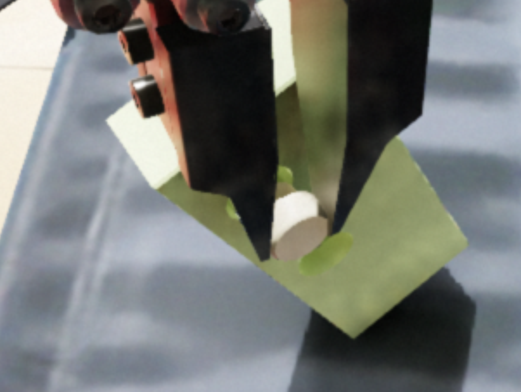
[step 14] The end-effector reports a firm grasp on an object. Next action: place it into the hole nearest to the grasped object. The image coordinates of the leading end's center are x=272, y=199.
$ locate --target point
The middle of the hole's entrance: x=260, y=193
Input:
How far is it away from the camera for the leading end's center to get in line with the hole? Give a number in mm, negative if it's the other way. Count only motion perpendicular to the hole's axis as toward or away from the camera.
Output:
3.5

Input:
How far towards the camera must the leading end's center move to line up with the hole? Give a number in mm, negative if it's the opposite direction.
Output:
-3.5
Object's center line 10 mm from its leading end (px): x=302, y=238
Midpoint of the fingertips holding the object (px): x=294, y=246
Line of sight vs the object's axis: 57 degrees
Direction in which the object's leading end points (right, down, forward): [-0.60, -0.69, 0.40]

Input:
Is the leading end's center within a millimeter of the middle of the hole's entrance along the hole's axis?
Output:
No
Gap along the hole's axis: 4.6 mm
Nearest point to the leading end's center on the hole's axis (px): x=273, y=211
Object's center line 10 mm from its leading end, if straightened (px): x=303, y=239
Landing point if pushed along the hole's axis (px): x=259, y=180
